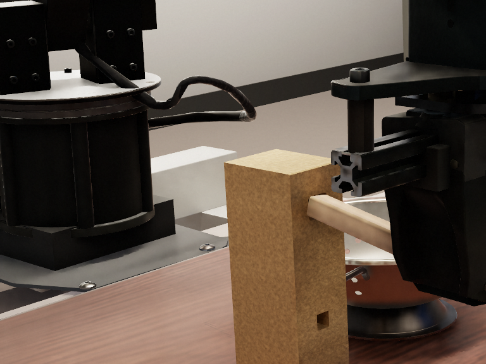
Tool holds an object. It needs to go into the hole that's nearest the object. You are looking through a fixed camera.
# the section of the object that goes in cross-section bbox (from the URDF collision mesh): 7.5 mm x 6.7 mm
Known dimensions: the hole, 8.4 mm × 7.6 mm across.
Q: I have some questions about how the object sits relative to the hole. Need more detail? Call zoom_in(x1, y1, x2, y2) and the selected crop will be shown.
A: zoom_in(260, 120, 400, 260)
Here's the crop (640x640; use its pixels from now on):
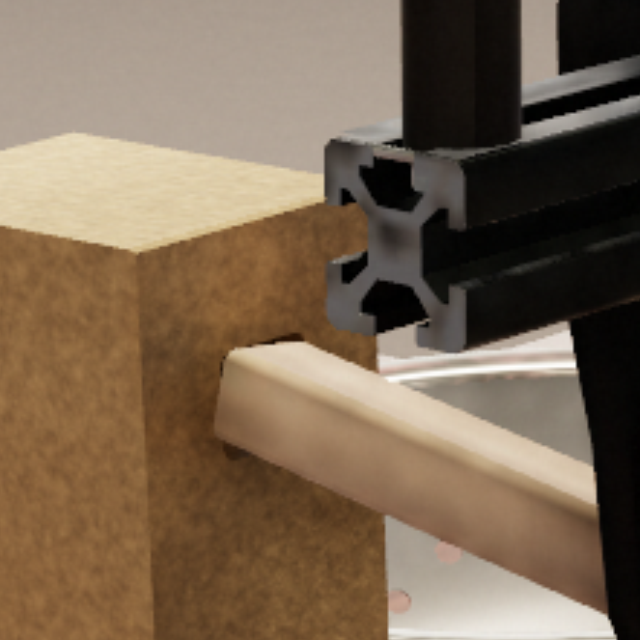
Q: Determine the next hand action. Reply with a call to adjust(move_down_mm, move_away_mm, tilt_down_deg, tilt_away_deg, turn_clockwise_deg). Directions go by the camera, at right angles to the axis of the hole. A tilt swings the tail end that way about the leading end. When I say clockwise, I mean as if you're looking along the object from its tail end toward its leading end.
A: adjust(0.5, 2.2, -9, -3, -7)
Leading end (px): [252, 386]
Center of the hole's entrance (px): [264, 396]
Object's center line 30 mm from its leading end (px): [584, 528]
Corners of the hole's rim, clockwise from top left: [218, 355], [305, 329], [310, 436], [223, 463]
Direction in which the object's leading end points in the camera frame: [-0.67, -0.29, 0.69]
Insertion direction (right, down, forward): [-0.67, -0.14, 0.73]
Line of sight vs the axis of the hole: 47 degrees
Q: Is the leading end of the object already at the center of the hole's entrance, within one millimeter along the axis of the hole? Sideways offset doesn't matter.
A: Yes
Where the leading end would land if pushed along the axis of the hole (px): [244, 384]
